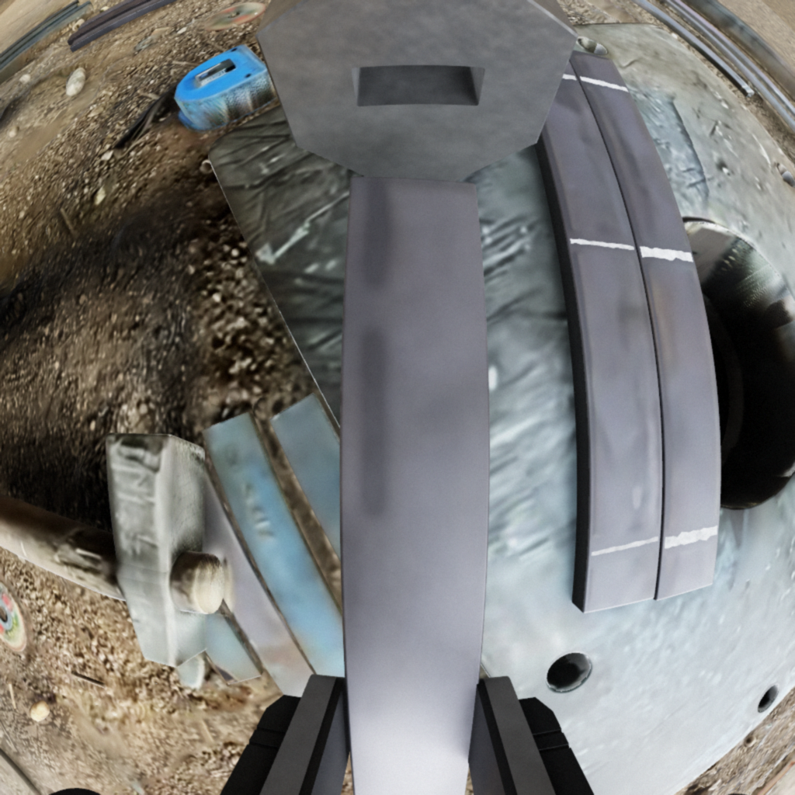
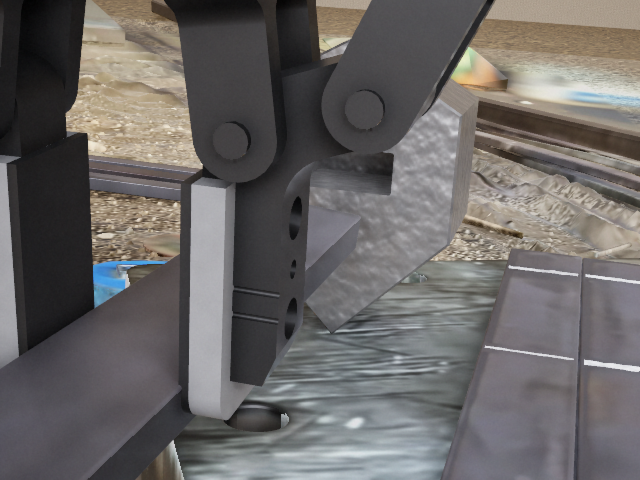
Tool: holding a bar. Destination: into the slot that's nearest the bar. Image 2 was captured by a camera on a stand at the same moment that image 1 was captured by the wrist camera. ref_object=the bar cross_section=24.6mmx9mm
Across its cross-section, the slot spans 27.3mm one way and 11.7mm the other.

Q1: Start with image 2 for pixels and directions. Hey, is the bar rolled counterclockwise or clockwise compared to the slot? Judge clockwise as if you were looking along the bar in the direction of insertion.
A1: clockwise
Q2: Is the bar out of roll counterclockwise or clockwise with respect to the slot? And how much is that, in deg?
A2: 5° clockwise
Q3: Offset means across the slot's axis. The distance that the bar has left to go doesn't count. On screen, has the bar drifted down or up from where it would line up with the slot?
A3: Down
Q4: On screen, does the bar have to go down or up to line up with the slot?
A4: Up
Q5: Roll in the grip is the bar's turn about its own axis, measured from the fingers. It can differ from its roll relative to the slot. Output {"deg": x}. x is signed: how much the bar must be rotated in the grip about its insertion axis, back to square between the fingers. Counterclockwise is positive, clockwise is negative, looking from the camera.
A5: {"deg": 6}
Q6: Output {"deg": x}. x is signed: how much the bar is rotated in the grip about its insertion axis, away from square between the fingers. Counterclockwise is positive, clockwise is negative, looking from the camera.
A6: {"deg": -6}
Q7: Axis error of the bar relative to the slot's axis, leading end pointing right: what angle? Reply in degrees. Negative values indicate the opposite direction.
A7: +1
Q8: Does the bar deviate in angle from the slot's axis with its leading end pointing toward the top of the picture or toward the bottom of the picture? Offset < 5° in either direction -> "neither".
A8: neither
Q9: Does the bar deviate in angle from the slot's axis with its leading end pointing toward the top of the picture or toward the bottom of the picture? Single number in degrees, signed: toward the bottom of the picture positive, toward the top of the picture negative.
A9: 0
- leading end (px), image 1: (411, 190)
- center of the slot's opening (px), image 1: (418, 85)
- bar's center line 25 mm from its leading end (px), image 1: (413, 301)
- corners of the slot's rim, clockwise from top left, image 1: (350, 68), (485, 67), (478, 105), (356, 106)
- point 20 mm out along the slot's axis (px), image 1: (423, 147)
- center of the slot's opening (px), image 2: (343, 169)
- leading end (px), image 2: (312, 222)
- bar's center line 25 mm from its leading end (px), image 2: (283, 245)
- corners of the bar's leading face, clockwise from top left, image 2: (269, 195), (361, 215), (355, 249), (264, 228)
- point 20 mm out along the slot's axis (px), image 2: (326, 182)
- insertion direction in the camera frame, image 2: [0.24, -0.23, 0.94]
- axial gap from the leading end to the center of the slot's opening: 22.7 mm
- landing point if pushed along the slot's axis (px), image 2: (332, 204)
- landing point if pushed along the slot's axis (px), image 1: (408, 117)
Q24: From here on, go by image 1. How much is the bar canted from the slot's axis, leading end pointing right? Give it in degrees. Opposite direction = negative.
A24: +1
